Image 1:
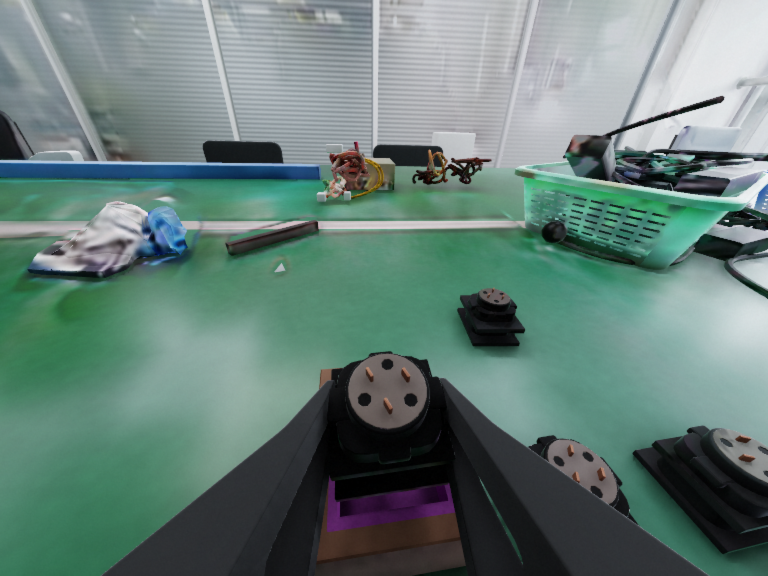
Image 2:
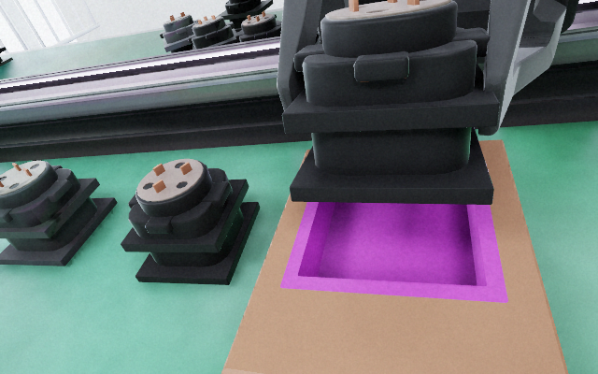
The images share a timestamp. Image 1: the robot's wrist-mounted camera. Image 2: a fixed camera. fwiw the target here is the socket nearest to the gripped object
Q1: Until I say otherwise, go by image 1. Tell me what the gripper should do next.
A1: Tilt the gripped object's upper end 10° to the far side, pivoting on its leading end. Move the gripped object 1.8 mm to the far side. Then slide it straight in.
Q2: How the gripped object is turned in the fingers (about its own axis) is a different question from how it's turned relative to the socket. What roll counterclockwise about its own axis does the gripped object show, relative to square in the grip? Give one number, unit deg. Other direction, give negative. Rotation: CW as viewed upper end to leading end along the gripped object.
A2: 6
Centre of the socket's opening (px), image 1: (386,446)
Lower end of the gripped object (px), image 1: (385,428)
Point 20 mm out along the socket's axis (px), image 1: (387,421)
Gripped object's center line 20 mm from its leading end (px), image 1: (386,407)
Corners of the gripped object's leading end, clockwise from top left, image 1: (336,385), (420,375), (448,484), (335,502)
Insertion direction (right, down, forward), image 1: [-0.03, 0.85, 0.53]
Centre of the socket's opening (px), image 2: (390,213)
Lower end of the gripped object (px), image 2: (390,158)
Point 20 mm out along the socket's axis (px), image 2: (385,154)
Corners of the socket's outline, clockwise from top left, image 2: (329,166), (468,161), (487,286), (297,276)
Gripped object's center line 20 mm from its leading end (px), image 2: (388,80)
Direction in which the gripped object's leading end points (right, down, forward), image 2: [0.14, 0.87, 0.47]
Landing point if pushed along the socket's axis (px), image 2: (395,209)
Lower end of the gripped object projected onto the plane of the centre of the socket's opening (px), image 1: (384,450)
